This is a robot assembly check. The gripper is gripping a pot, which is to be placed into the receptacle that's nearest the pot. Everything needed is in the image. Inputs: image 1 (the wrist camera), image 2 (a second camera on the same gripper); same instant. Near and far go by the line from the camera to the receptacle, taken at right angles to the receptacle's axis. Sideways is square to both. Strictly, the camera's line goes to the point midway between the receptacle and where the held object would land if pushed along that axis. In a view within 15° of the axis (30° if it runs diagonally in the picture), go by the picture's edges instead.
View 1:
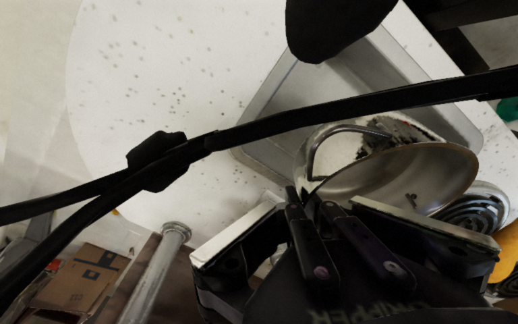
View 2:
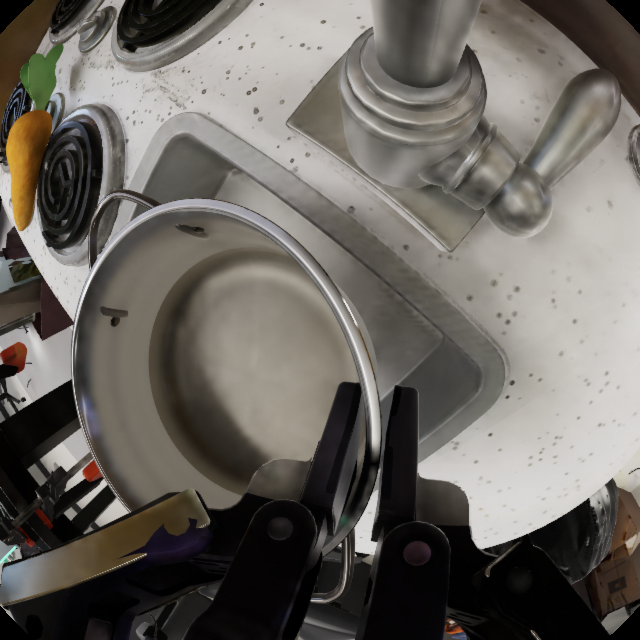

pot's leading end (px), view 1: (347, 155)
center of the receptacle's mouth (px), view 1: (354, 147)
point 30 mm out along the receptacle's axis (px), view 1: (367, 159)
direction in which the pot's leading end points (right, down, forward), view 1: [-0.07, -0.69, 0.72]
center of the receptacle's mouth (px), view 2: (243, 348)
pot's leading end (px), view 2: (255, 376)
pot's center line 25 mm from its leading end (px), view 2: (226, 387)
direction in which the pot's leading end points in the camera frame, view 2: [0.28, -0.01, 0.96]
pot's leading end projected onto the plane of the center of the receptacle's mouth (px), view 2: (273, 356)
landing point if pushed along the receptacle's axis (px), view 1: (339, 146)
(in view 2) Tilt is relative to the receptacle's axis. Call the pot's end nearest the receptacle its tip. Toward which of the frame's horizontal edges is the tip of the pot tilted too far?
Toward the bottom edge
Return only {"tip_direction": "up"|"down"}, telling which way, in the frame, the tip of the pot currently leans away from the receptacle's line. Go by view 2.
{"tip_direction": "down"}
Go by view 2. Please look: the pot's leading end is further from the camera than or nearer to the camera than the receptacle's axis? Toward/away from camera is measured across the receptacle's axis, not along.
nearer
